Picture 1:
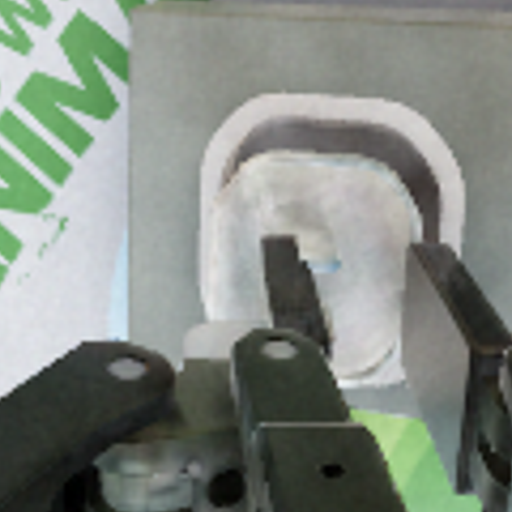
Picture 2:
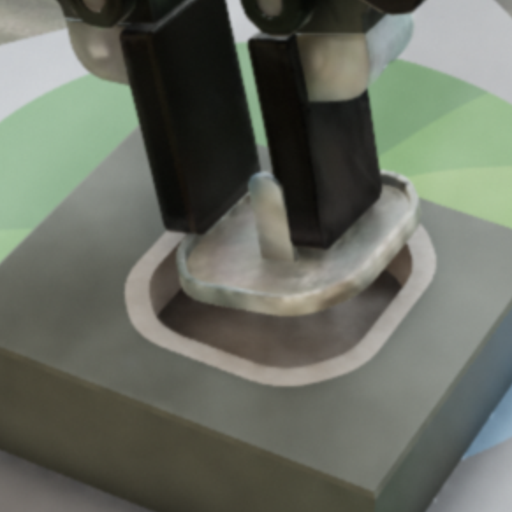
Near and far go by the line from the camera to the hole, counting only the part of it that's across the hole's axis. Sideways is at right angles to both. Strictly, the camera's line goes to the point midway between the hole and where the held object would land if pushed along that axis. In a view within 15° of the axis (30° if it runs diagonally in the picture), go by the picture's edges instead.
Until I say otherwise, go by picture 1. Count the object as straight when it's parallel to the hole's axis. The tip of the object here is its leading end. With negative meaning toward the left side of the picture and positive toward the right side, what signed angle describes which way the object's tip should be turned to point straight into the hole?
+13°

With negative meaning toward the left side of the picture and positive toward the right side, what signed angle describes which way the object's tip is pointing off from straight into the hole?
-13°

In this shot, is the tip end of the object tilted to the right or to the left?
It's tilted to the left.

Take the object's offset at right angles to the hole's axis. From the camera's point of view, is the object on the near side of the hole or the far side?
The far side.

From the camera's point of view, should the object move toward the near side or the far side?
Toward the near side.

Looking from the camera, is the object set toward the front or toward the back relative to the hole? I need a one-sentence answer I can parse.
It is set toward the back.
